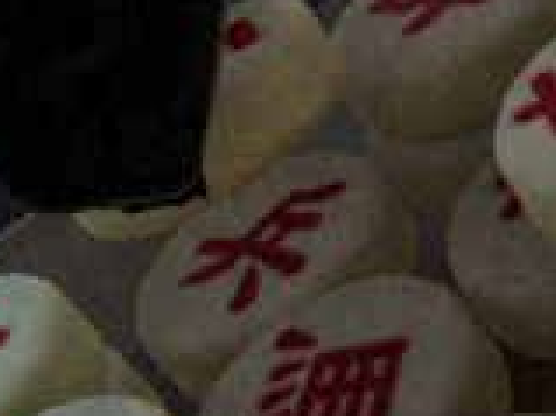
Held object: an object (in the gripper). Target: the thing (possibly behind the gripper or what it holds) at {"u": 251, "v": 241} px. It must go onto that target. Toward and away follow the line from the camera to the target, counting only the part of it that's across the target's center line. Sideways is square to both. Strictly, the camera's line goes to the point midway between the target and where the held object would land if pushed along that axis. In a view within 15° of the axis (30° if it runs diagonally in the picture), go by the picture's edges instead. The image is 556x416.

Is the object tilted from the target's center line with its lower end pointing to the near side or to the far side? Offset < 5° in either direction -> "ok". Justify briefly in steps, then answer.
Lower end at [224, 151]
10 mm back along its center line: [159, 62]
If it were straight, that would be at [159, 68]
The difference has a component of 6.1 px to the far side
At about 4.33 px/mm, that's 6.1 / 4.33 = 1.4 mm
Its top leans asin(1.4 / 10) = 8° that way, so its lower end points to the near side
Final answer: near side
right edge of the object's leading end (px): [345, 68]
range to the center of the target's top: 14.0 cm
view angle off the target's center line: 61°
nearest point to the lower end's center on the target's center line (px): [192, 167]
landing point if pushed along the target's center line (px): [282, 225]
